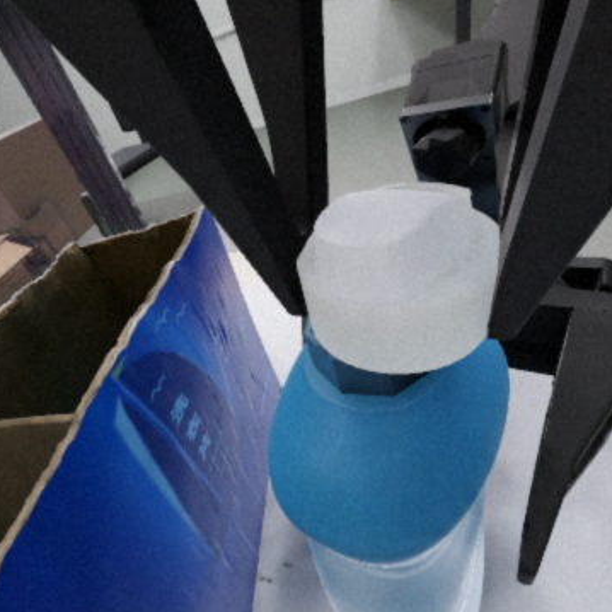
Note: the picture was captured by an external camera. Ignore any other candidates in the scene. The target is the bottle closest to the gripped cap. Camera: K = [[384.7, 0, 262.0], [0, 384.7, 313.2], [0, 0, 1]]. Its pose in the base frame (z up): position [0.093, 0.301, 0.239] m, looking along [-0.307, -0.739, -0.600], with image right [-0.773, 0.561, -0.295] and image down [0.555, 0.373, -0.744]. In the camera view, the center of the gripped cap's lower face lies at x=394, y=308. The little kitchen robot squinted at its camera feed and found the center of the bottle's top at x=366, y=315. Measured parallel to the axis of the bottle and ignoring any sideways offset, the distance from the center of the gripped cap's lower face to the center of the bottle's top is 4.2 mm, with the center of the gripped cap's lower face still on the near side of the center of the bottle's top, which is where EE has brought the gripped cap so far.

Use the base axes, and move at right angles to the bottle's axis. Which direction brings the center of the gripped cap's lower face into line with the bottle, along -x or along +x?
+x
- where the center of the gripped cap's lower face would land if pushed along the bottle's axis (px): x=396, y=324
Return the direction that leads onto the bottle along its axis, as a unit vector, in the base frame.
[0.00, 0.00, -1.00]
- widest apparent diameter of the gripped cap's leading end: 181 px
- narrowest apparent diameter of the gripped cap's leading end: 114 px
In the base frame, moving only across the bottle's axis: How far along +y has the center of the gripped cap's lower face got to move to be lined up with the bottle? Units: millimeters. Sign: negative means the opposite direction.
-6.6
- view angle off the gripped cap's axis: 49 degrees
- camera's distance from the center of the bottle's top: 8.2 cm
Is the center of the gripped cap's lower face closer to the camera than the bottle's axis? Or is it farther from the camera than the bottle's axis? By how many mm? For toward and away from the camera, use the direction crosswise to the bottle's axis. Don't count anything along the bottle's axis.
closer, 3.9 mm
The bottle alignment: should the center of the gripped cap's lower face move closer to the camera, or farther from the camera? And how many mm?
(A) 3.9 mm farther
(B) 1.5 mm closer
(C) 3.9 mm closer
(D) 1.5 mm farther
A
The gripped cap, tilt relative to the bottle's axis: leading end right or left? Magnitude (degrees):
left, 4 degrees
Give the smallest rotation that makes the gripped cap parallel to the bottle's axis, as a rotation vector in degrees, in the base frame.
[3, 2, 0]
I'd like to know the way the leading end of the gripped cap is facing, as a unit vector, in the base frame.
[0.04, -0.05, -1.00]
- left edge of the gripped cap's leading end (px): x=310, y=316
